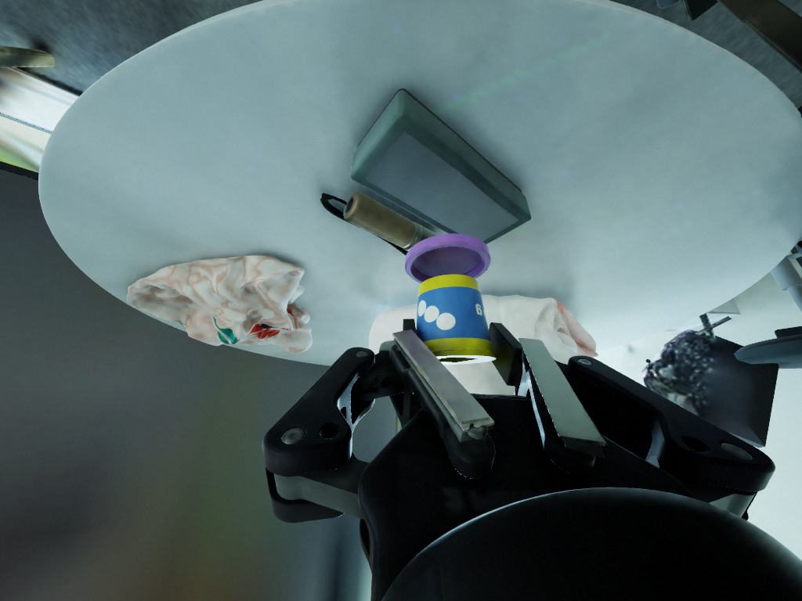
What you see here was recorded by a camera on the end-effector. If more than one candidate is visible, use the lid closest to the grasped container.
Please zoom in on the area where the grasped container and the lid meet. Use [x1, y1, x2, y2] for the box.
[380, 230, 560, 410]
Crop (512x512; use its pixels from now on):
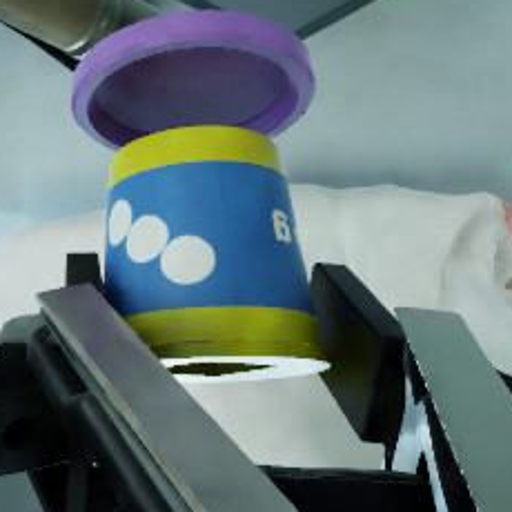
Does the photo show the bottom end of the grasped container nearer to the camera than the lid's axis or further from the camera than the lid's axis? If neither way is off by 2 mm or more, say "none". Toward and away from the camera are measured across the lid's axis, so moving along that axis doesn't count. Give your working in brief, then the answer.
Leading end at x=193, y=159, lid at x=190, y=107
Gap along the axis ≈ 6.0 mm
Pushed straight in, it lands at x=191, y=136
Its miss has a component of 28.4 px further from the camera
Scale that way ≈ 2.24 px/mm
Offset = 28.4 / 2.24 = 12.7 mm
Answer: further
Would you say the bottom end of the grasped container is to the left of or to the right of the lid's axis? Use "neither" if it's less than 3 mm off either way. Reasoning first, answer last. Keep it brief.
Leading end at x=193, y=159, lid at x=190, y=107
Gap along the axis ≈ 6.0 mm
Pushed straight in, it lands at x=191, y=136
Its miss has a component of 0.0 px to the right
Scale that way ≈ 4.58 px/mm
Offset = 0.0 / 4.58 = 0.0 mm
Answer: neither
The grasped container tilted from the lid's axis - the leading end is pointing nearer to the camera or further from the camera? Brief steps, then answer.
Leading end at x=193, y=159
30 mm back along its center line: x=202, y=289
If it were straight, that would be at x=200, y=286
The difference has a component of 3.8 px further from the camera
At about 1.41 px/mm, that's 3.8 / 1.41 = 2.7 mm
Its back end leans asin(2.7 / 30) = 5° that way, so its leading end points nearer to the camera
Answer: nearer
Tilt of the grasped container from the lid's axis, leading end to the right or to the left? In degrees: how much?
left, 1°
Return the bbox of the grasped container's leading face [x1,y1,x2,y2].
[109, 124, 280, 188]
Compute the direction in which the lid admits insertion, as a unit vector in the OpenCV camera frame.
[0.02, -0.91, 0.41]
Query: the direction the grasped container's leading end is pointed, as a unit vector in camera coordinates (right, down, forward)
[-0.01, -0.94, 0.33]
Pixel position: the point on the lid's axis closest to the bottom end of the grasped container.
x=191, y=132
